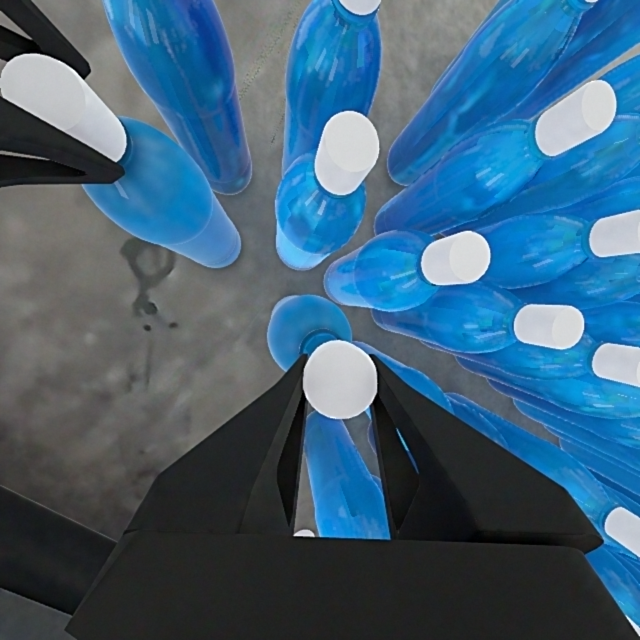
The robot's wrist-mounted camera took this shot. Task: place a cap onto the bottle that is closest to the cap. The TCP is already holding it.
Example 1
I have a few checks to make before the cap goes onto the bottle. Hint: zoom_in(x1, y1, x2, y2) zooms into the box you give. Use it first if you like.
zoom_in(280, 300, 380, 400)
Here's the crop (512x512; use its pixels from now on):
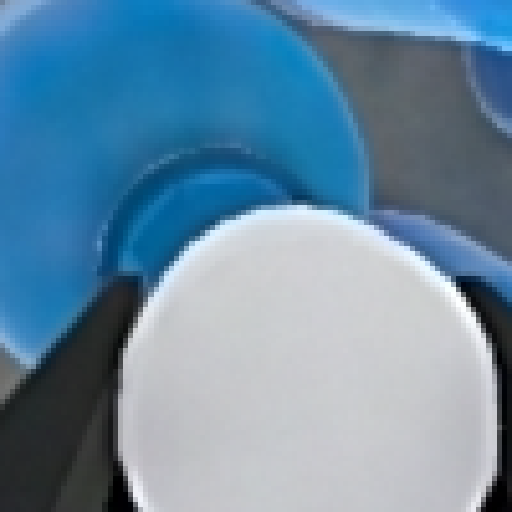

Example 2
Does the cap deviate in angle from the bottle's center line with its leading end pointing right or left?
Right

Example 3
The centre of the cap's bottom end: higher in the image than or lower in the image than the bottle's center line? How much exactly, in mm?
0.2 mm higher

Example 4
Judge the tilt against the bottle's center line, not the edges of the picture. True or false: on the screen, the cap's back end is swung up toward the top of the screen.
True

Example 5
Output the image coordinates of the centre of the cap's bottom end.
[294, 362]

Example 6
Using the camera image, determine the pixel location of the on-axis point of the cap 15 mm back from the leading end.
[303, 394]

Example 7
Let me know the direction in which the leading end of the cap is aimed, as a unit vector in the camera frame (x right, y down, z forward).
[0.03, 0.04, 1.00]

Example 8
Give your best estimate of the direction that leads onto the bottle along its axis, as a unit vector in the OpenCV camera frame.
[-0.19, -0.10, 0.98]

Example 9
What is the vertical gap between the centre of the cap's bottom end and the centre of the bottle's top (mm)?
15.3

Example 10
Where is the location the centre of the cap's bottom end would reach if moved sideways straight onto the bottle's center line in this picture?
[298, 363]

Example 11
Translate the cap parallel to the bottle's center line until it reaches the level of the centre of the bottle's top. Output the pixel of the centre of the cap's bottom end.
[258, 318]

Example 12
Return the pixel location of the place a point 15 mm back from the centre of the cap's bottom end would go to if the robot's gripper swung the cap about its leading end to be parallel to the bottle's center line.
[341, 419]
